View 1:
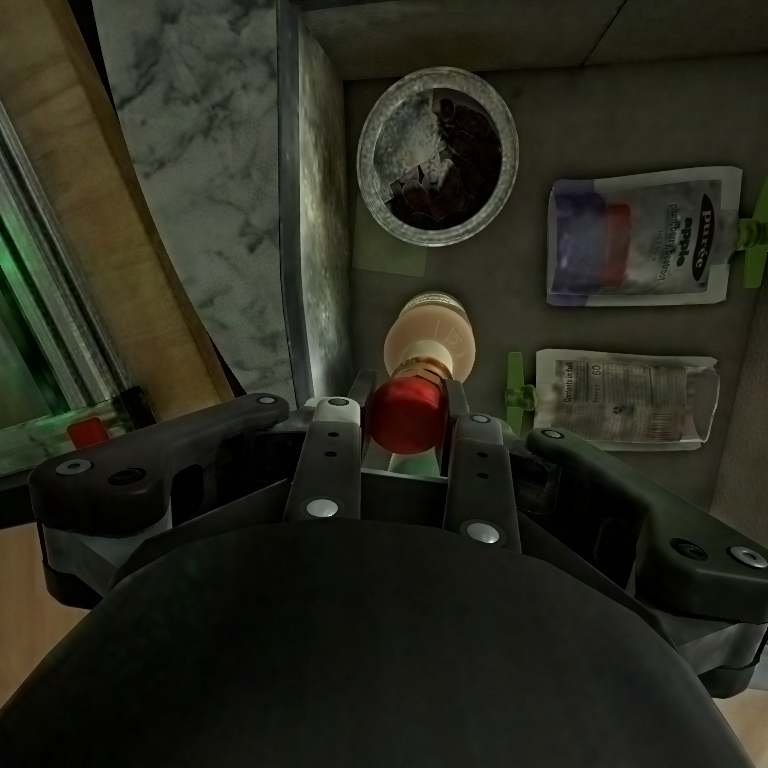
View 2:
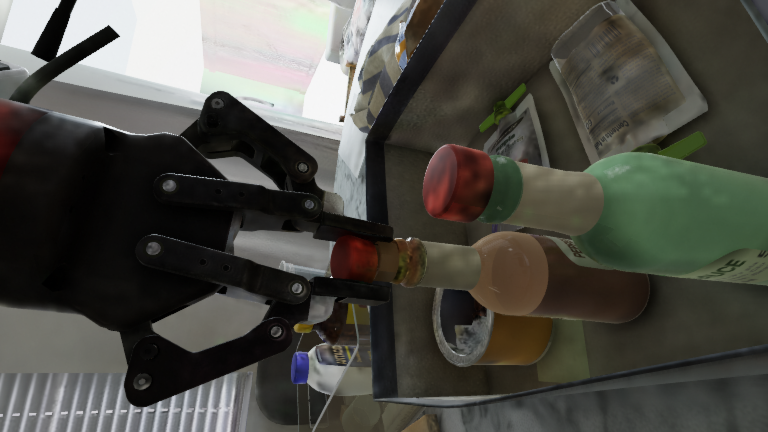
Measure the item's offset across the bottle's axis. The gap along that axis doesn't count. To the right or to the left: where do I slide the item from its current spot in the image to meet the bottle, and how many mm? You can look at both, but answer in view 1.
To the right, 2.6 mm
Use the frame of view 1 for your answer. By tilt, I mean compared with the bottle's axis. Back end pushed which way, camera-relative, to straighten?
Toward the camera.
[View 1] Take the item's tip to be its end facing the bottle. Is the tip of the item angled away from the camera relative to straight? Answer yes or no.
no
